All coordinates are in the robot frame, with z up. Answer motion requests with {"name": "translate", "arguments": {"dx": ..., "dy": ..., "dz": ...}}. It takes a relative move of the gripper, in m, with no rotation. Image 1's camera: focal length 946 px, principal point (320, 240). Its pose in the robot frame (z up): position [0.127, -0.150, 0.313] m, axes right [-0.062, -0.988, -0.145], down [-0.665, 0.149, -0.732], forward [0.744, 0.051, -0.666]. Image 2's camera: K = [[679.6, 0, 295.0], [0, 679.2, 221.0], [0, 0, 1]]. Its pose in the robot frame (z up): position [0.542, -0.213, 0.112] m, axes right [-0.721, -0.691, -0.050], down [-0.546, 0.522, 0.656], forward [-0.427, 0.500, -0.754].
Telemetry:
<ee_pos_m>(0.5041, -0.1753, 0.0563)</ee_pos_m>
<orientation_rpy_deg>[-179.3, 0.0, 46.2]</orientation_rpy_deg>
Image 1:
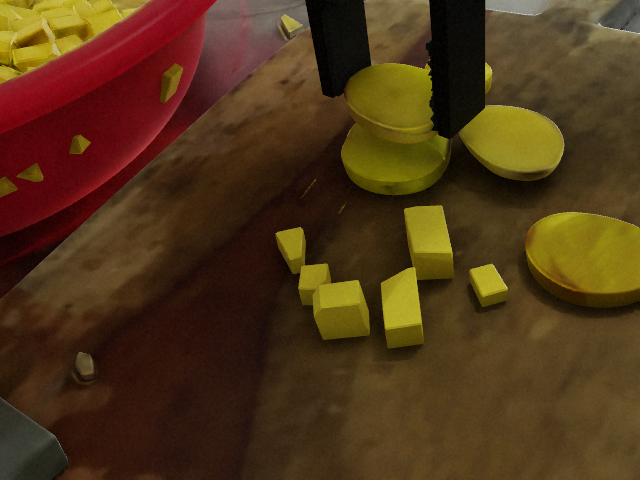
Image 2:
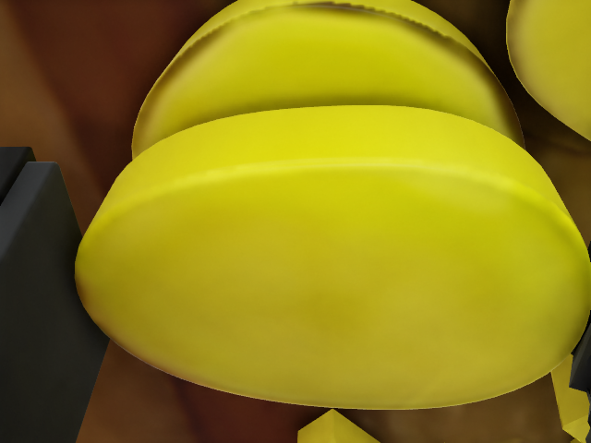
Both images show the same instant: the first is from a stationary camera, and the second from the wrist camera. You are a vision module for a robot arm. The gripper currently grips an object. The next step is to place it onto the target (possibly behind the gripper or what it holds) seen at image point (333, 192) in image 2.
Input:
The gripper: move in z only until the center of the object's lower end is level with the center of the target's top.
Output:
{"name": "translate", "arguments": {"dx": 0.0000, "dy": 0.0000, "dz": -0.0162}}
